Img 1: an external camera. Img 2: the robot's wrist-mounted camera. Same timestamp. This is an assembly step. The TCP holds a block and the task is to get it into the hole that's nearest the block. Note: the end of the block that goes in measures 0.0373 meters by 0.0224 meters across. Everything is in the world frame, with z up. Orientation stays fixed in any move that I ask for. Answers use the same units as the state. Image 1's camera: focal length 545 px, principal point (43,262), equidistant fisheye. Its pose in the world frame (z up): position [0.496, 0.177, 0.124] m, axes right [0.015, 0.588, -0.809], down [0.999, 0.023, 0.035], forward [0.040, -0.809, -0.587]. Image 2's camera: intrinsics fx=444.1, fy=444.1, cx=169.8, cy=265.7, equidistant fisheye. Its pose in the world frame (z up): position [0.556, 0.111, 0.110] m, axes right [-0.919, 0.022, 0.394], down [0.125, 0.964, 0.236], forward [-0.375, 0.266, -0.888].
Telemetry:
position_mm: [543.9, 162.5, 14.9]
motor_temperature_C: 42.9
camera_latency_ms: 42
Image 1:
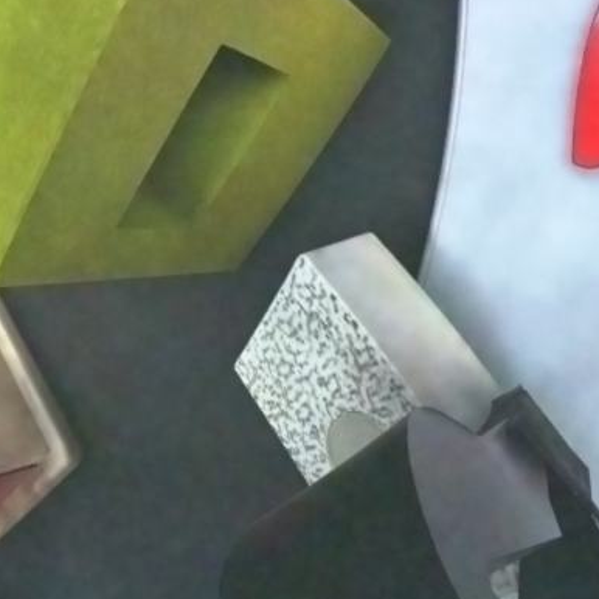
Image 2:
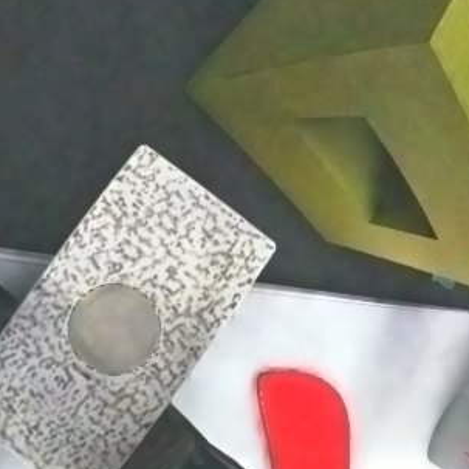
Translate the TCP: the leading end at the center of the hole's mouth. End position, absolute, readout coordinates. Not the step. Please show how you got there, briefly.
Now at [543.9, 162.5, 14.9]
Move by [-29.7, -6.5, 24.5]
x: 543.9 - 29.7 = 514.2
y: 162.5 - 6.5 = 156.0
z: 14.9 + 24.5 = 39.4
Final answer: [514.2, 156.0, 39.4]
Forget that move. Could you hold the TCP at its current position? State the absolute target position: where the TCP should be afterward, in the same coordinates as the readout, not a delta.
[543.9, 162.5, 14.9]
